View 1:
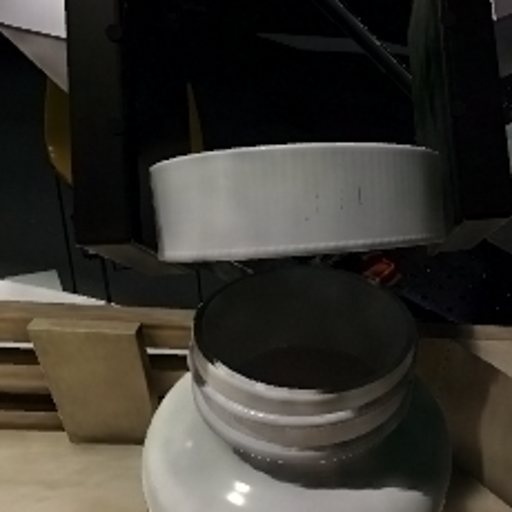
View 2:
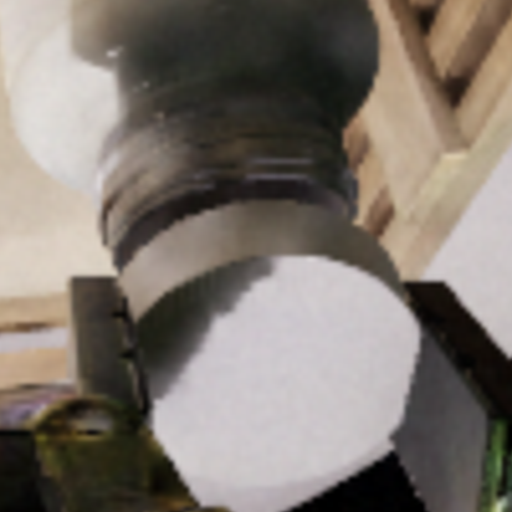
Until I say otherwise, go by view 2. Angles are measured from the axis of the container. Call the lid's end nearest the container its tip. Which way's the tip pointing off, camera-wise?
Away from the camera.
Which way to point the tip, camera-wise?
Toward the camera.
